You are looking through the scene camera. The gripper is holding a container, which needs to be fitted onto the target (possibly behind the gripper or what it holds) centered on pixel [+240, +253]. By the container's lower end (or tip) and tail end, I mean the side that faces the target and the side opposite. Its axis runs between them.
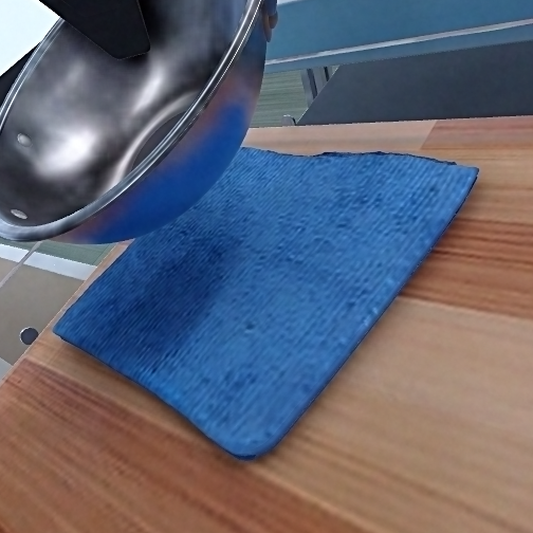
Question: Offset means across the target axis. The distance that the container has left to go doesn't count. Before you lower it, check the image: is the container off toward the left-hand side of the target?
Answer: Yes
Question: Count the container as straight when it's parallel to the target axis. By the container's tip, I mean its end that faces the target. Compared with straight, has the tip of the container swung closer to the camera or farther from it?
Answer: farther
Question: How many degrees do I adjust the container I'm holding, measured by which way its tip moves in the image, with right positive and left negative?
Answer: -12°
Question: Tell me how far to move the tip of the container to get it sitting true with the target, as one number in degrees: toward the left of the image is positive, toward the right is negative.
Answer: 12°
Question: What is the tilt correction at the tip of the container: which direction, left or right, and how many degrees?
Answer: Left, 12°
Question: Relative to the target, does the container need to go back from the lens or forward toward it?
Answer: Forward toward the lens, 21.0 mm.
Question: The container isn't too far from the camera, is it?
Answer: Yes, it is.
